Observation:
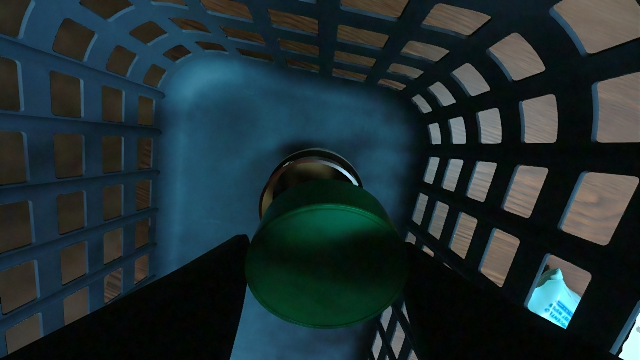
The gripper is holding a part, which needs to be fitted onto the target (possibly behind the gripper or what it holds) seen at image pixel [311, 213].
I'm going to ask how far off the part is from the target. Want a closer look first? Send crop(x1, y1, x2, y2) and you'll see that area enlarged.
crop(230, 110, 480, 360)
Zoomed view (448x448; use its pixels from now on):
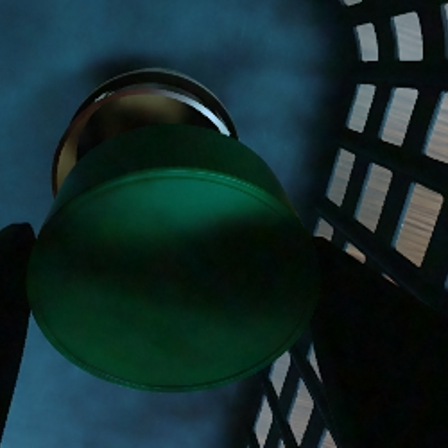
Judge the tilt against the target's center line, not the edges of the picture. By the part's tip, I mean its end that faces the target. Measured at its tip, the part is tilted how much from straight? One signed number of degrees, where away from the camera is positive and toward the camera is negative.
-10.0°
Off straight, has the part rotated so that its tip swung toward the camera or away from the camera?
Toward the camera
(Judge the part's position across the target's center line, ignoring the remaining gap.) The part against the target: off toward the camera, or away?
away
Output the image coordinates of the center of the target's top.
(146, 184)
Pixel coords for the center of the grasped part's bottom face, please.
(170, 232)
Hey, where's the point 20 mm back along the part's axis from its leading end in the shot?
(172, 287)
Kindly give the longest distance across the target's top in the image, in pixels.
194 px
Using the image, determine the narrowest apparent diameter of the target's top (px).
180 px
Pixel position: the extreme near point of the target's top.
(154, 87)
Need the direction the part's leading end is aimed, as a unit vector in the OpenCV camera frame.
[0.00, -0.36, 0.93]
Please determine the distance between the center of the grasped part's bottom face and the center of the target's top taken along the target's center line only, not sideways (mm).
8.0 mm
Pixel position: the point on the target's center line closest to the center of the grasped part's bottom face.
(144, 194)
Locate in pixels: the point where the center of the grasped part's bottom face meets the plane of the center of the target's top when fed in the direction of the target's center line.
(170, 220)
